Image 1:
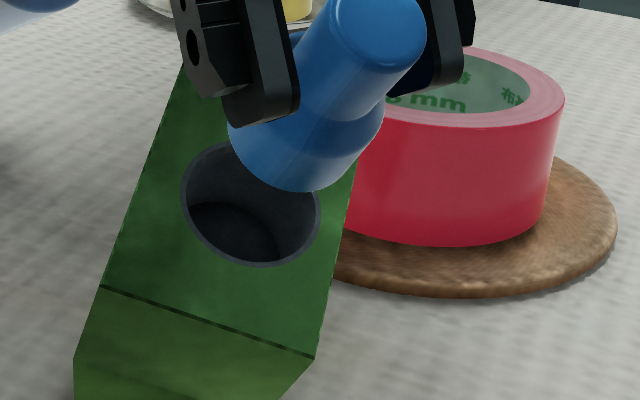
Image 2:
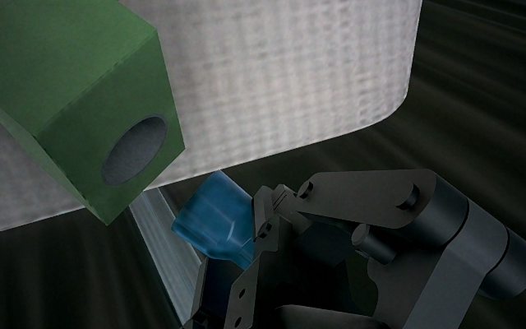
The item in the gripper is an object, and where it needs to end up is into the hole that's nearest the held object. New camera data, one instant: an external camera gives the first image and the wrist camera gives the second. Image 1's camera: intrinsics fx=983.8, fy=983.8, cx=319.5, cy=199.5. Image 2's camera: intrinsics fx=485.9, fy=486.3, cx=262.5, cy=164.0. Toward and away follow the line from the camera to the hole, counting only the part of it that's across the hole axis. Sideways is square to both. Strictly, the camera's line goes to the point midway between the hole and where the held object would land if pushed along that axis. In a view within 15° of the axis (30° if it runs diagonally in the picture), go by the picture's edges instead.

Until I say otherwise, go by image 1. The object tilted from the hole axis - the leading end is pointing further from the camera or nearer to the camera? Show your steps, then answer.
Leading end at (292, 128)
30 mm back along its center line: (344, 64)
If it were straight, that would be at (342, 40)
The difference has a component of 18.3 px nearer to the camera
At about 3.88 px/mm, that's 18.3 / 3.88 = 4.7 mm
Its back end leans asin(4.7 / 30) = 9° that way, so its leading end points further from the camera
Final answer: Further
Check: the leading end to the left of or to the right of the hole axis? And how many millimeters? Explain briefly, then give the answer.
Leading end at (292, 128), hole at (252, 201)
Gap along the axis ≈ 31.7 mm
Pushed straight in, it lands at (251, 201)
Its miss has a component of 0.4 px to the left
Scale that way ≈ 4.21 px/mm
Offset = 0.4 / 4.21 = 0.1 mm
Final answer: 0.1 mm left
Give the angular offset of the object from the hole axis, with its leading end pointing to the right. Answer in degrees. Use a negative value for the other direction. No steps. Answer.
-5
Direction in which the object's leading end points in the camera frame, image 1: [-0.34, 0.33, 0.88]
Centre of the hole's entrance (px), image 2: (136, 150)
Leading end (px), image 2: (195, 199)
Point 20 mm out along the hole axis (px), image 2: (173, 180)
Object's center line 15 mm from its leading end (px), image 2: (226, 223)
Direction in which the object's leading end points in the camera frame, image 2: [-0.79, -0.61, 0.07]
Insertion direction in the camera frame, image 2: [-0.77, -0.59, 0.24]
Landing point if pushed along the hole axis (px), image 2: (136, 150)
